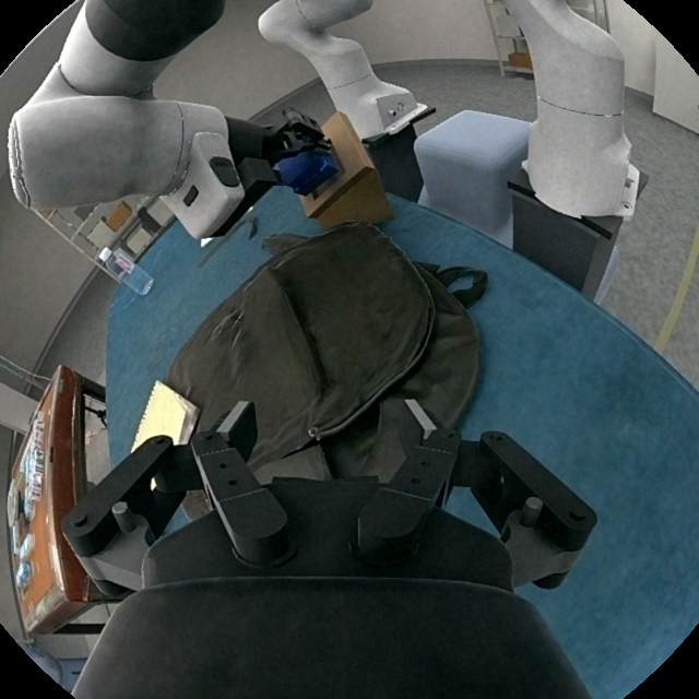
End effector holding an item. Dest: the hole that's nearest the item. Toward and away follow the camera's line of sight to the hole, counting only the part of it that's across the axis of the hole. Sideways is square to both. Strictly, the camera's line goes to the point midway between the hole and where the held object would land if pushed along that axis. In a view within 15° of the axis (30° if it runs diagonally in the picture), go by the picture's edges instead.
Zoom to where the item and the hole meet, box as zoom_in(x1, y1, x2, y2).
zoom_in(260, 100, 370, 210)
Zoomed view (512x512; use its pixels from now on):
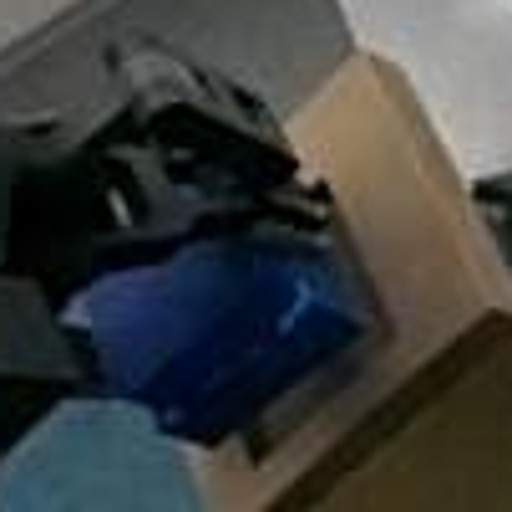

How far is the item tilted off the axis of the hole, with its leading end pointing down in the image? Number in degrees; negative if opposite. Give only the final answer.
+7.8

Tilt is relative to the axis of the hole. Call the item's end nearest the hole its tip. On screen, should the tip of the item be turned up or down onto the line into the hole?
up

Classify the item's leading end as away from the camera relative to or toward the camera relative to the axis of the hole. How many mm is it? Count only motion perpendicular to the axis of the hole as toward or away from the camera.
Unclear from this view: somewhere between 3 mm toward and 7 mm away. I'd look again from closer, or from another side.

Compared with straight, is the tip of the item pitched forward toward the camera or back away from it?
The tip is pitched back away from the camera.

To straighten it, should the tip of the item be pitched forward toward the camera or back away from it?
The tip should be pitched forward toward the camera.

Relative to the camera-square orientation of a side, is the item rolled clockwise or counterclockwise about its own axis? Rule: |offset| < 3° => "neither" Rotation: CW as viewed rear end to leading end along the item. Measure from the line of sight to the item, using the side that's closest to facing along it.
clockwise

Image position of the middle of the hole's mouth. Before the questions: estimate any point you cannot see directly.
(287, 321)

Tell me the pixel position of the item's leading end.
(259, 314)

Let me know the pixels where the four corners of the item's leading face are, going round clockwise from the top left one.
(163, 303), (306, 180), (369, 330), (213, 453)

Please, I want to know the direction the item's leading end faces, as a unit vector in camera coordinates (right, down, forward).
[0.59, -0.14, 0.80]

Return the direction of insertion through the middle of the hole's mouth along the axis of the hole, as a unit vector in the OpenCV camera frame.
[0.67, -0.21, 0.71]

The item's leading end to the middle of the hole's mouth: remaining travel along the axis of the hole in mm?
11 mm

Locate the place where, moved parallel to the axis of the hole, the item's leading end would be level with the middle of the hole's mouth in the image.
(287, 321)

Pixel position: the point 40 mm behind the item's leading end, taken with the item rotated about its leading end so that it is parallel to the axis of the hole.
(151, 290)
